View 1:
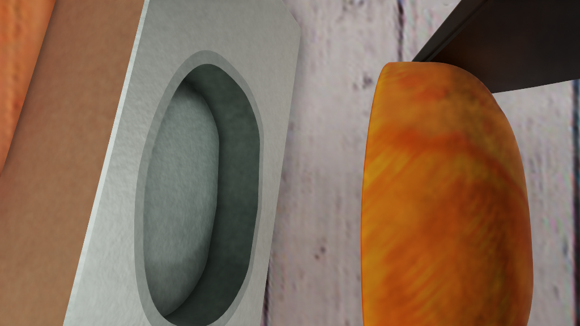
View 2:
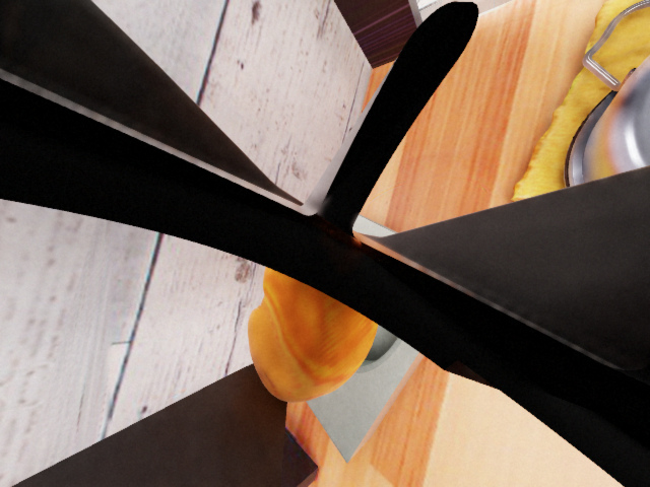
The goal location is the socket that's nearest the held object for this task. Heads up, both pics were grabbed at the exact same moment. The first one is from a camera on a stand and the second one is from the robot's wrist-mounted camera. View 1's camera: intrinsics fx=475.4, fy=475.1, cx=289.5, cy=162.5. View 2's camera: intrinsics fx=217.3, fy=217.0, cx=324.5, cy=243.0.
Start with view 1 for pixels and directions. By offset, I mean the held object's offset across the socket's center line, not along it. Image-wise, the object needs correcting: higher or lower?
Higher

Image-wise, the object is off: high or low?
Low

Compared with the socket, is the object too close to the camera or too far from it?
Too close
